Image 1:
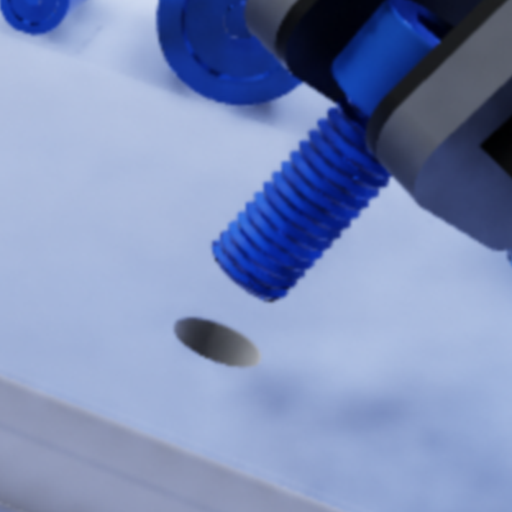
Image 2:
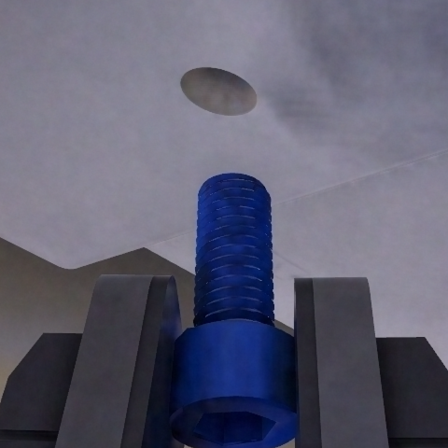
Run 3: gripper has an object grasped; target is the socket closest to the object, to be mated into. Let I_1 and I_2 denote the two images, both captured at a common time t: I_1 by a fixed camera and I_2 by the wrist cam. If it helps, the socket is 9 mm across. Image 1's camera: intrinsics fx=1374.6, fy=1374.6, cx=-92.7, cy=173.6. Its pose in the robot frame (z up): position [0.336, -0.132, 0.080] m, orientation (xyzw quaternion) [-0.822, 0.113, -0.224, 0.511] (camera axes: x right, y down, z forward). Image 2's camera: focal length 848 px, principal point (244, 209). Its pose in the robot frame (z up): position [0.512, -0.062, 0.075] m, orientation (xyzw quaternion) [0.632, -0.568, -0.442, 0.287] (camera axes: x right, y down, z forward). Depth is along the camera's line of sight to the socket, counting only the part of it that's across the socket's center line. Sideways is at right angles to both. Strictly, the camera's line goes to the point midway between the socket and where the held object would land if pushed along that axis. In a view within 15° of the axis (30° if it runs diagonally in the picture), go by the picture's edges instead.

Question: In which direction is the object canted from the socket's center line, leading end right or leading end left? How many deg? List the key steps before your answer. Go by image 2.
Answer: Leading end at (234, 195)
20 mm back along its center line: (235, 349)
If it were straight, that would be at (188, 360)
The difference has a component of 39.6 px right
At about 9.79 px/mm, that's 39.6 / 9.79 = 4.0 mm
Its rear end leans asin(4.0 / 20) = 12° that way, so its leading end points left
=> 12 degrees left
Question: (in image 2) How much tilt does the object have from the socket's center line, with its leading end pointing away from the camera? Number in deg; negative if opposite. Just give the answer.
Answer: 14
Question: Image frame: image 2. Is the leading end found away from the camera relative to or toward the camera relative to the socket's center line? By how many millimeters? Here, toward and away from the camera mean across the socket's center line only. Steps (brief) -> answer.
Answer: Image 2: leading end at (234, 195), socket at (218, 93)
Image 1: leading end at (245, 272), socket at (217, 340)
Let g be the gap along the axis, d the offset away from image 2's camera, and s the offset to the right in image 2
s ≈ 5.1 mm
In image 2 it looks 10.6 mm out along the axis: 0.84 g + 0.55 d - 0.02 s = 10.6
In image 1 it looks 7.0 mm out along the axis: 0.91 g - 0.24 d - 0.34 s = 7.0
Solving: g = 10.5 mm, d = 3.4 mm
=> 3.4 mm away
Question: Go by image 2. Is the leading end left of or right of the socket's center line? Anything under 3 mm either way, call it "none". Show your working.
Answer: Leading end at (234, 195), socket at (218, 93)
Gap along the axis ≈ 10.5 mm
Pushed straight in, it lands at (255, 121)
Its miss has a component of 43.0 px right
Scale that way ≈ 8.47 px/mm
Offset = 43.0 / 8.47 = 5.1 mm
=> right
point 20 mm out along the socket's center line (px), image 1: (287, 164)
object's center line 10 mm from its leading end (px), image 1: (313, 196)
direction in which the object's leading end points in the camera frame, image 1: [-0.51, 0.73, 0.46]
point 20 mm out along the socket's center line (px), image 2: (171, 245)
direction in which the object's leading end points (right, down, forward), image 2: [-0.01, -0.78, 0.63]
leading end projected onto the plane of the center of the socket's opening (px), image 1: (208, 365)
